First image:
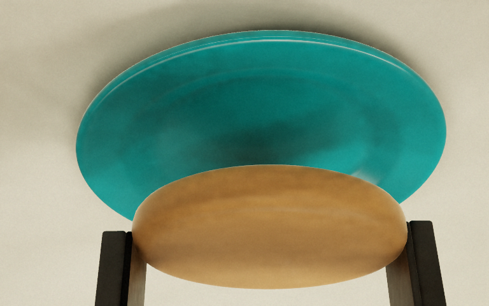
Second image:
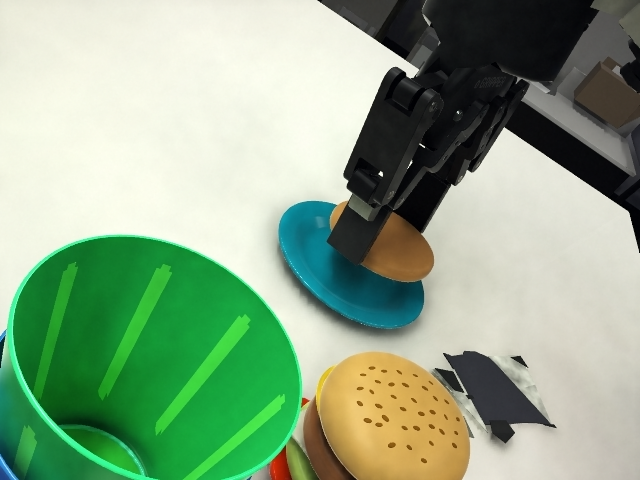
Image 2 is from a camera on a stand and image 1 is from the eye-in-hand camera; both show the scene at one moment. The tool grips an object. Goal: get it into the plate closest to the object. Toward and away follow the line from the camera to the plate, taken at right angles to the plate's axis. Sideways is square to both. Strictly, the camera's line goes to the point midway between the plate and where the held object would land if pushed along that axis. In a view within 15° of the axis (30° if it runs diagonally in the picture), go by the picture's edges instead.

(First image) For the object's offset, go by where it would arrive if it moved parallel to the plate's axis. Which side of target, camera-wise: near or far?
Near.
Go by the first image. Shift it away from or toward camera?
Away
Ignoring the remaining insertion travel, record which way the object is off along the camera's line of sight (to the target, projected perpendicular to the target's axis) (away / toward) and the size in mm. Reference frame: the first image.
Toward, 6.5 mm
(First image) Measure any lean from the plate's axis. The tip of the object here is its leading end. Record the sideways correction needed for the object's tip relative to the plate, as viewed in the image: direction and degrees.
Left, 3°
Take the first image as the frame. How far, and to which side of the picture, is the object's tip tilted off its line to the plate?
3° to the right
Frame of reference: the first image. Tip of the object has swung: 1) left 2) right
2
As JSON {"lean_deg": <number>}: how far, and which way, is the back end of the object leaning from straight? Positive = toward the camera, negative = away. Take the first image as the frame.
{"lean_deg": -6}
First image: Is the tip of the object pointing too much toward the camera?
Yes
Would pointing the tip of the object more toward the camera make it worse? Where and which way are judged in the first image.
Yes
